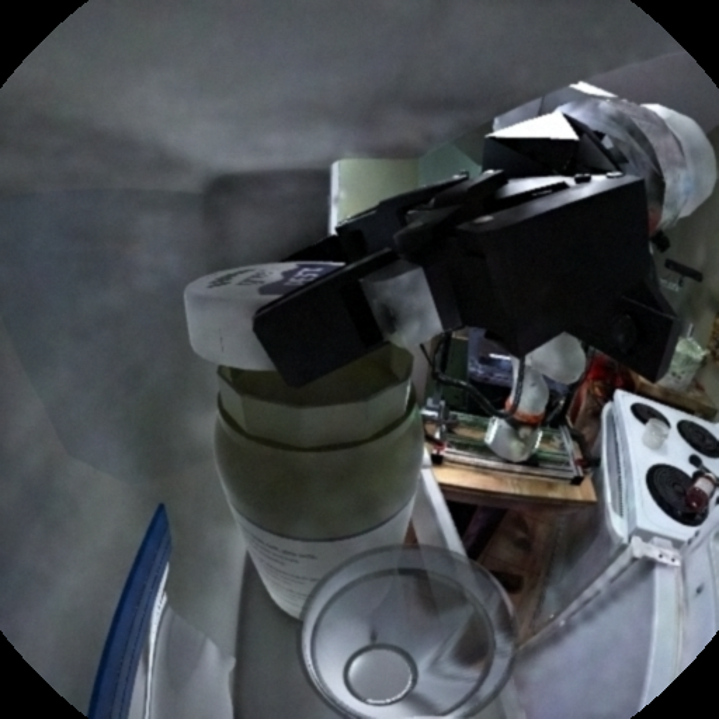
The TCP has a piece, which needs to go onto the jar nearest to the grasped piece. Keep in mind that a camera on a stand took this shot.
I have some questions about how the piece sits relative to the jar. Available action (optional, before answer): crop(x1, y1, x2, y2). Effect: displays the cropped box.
crop(40, 150, 480, 590)
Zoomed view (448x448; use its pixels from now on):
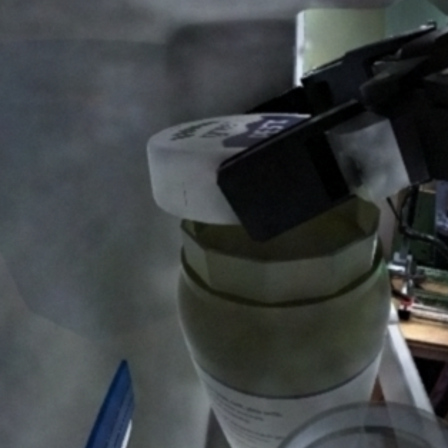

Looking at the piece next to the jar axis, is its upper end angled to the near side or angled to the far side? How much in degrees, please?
0 deg

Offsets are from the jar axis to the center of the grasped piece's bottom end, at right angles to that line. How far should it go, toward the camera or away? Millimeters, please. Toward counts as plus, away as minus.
+12 mm

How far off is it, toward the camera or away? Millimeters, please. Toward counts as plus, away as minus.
-12 mm

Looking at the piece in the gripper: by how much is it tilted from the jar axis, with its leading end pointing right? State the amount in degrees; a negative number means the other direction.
0

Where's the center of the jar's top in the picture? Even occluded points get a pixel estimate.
[280, 206]

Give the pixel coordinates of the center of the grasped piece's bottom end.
[256, 177]

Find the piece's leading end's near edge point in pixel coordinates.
[253, 225]

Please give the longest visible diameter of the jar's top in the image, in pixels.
198

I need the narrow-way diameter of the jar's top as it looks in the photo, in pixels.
86

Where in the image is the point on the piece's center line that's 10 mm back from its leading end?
[254, 151]

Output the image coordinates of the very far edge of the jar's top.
[276, 175]

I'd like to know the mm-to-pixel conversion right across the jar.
2.9

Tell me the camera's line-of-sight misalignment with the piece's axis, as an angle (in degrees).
71

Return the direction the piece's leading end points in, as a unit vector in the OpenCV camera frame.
[-0.03, 0.90, 0.42]

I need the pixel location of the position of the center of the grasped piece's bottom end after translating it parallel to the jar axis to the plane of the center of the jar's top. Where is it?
[257, 194]

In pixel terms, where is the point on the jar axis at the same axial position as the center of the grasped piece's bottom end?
[279, 188]

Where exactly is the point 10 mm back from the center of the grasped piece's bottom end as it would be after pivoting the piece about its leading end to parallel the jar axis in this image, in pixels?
[254, 151]
